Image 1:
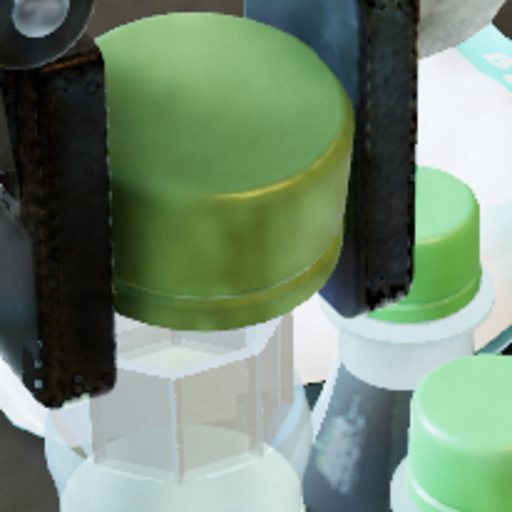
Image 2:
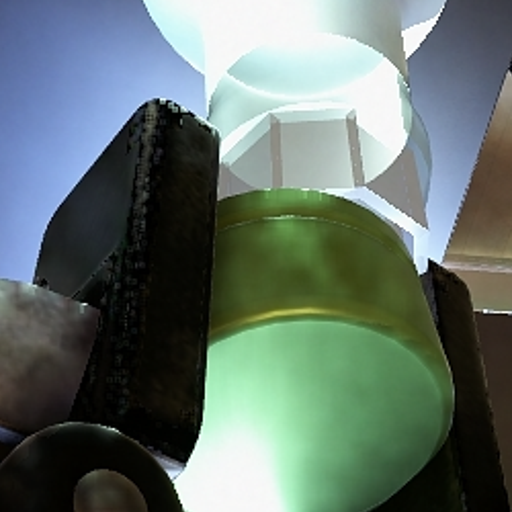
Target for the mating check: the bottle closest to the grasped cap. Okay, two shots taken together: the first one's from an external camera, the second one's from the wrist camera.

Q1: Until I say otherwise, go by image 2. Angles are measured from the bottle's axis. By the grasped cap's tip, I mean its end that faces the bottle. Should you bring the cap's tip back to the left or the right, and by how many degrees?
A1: The right, 4.6°

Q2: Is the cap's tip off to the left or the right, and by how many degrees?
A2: The left, 4.6°

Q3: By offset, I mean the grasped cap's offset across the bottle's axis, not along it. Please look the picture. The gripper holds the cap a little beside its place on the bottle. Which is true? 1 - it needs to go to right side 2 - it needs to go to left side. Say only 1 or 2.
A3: 1

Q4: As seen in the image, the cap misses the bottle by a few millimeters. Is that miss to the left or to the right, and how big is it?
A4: To the left, 4.7 mm

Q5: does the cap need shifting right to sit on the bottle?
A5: yes

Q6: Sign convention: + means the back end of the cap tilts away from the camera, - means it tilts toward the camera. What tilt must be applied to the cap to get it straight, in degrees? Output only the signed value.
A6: +7.2

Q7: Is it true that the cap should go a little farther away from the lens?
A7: Yes

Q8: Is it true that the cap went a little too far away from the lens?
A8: No

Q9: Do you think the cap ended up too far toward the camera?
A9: Yes
